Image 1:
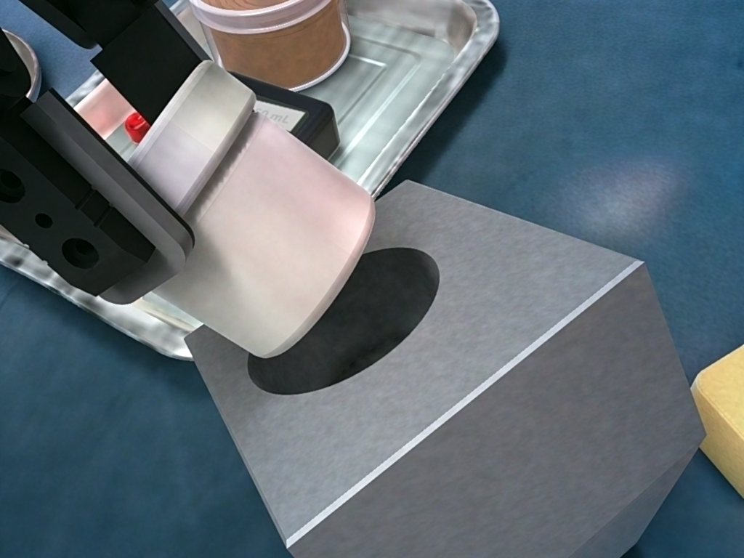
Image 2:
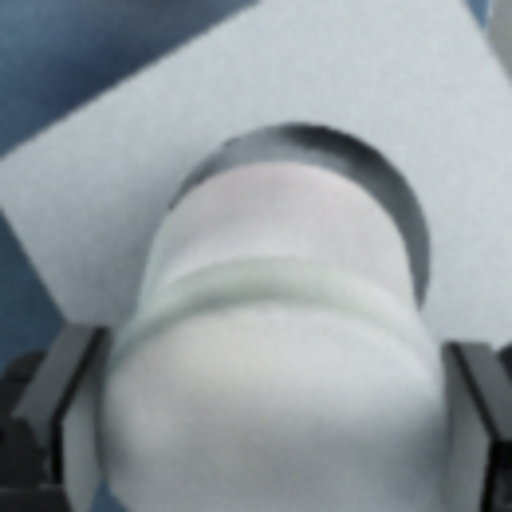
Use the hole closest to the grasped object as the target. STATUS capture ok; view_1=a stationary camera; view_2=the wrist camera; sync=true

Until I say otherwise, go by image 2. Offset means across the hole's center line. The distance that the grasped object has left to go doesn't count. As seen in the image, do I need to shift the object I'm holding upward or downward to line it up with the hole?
upward
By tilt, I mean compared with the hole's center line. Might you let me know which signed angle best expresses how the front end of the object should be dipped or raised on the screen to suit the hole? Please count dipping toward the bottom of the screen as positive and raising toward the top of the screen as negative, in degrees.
+24°
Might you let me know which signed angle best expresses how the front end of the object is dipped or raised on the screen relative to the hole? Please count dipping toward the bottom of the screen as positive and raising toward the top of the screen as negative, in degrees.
-24°
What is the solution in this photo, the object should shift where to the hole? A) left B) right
B
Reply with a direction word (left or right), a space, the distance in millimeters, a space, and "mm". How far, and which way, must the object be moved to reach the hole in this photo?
right 2.9 mm
